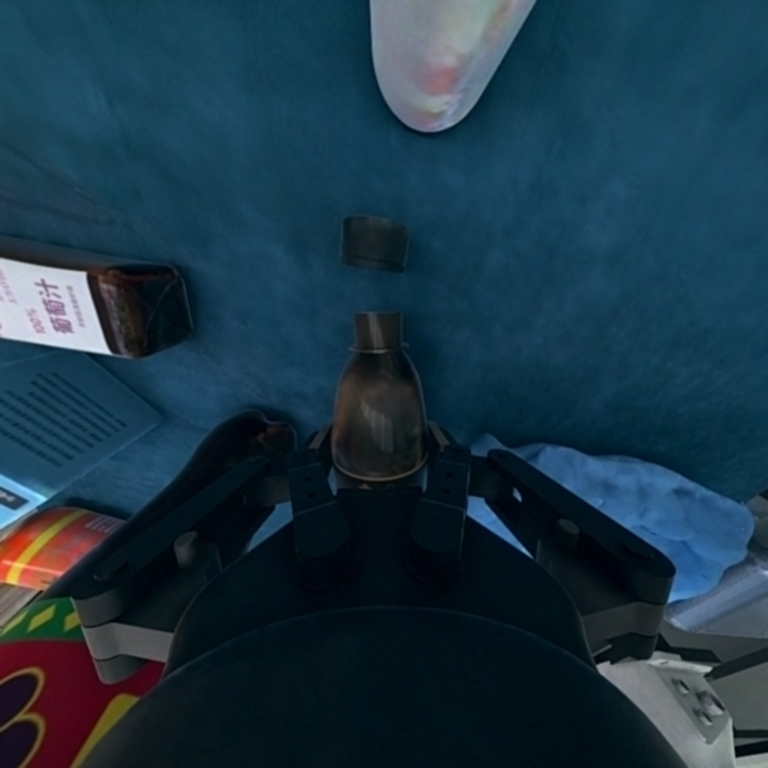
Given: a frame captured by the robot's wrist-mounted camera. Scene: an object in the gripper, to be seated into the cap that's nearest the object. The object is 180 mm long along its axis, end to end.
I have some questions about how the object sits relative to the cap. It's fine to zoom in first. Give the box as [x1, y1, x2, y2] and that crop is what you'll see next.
[210, 210, 520, 520]
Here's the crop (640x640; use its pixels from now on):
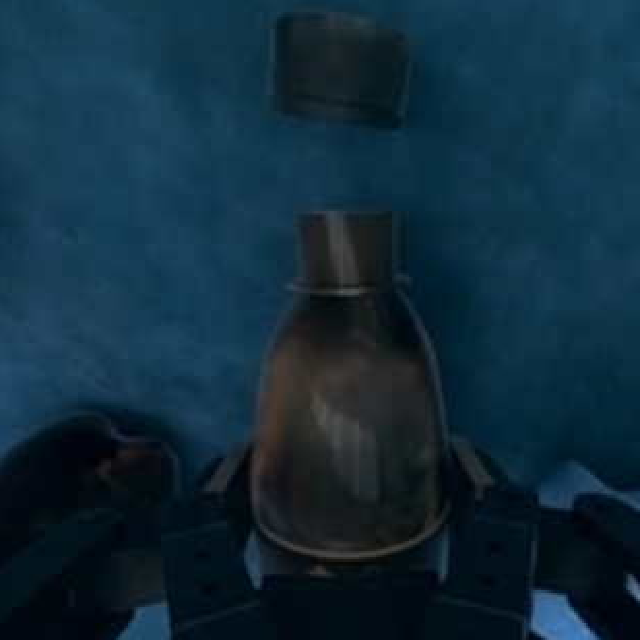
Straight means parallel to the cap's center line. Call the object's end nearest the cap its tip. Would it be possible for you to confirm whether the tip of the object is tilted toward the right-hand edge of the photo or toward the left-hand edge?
It is tilted toward the left-hand edge.
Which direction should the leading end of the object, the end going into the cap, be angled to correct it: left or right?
right
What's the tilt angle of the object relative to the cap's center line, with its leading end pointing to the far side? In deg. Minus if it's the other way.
9
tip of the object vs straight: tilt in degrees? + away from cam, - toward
+9°
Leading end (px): (346, 211)
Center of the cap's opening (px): (334, 121)
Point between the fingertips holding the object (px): (350, 469)
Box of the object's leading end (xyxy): [295, 210, 396, 212]
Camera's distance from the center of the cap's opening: 12.1 cm
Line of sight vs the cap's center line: 90 deg
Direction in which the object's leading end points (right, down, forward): [-0.02, -0.95, -0.31]
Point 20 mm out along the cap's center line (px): (325, 210)
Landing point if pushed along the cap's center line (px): (356, 124)
